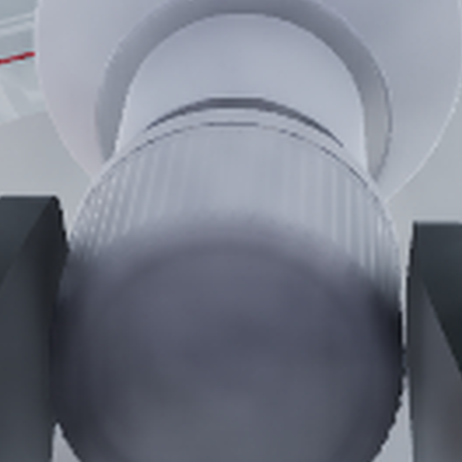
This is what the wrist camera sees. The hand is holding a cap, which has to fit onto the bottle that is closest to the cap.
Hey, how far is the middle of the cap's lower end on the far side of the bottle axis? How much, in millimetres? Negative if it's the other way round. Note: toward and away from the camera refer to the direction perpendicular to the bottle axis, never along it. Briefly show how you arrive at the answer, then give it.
Leading end at (234, 262), bottle at (236, 217)
Gap along the axis ≈ 3.0 mm
Pushed straight on, it lands at (235, 244)
Its miss has a component of 27.2 px away from the camera
Scale that way ≈ 10.29 px/mm
Offset = 27.2 / 10.29 = 2.6 mm
Answer: 2.6

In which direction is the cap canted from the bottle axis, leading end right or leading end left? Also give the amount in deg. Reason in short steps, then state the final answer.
Leading end at (234, 262)
20 mm back along its center line: (223, 379)
If it were straight, that would be at (224, 395)
The difference has a component of 1.8 px left
At about 13.31 px/mm, that's 1.8 / 13.31 = 0.1 mm
Its rear end leans asin(0.1 / 20) = 0° that way
Answer: 0°

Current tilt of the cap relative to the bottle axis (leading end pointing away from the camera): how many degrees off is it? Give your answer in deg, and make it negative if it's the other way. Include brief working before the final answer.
Leading end at (234, 262)
20 mm back along its center line: (223, 379)
If it were straight, that would be at (224, 395)
The difference has a component of 15.8 px towards the camera
At about 11.49 px/mm, that's 15.8 / 11.49 = 1.4 mm
Its rear end leans asin(1.4 / 20) = 4° that way, so its leading end points away from the camera
Answer: 4

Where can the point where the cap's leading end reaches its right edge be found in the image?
(398, 274)

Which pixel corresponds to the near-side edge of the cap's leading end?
(246, 107)

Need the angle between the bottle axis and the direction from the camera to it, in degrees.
28°

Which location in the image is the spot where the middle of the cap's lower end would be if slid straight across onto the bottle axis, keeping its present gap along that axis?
(235, 234)
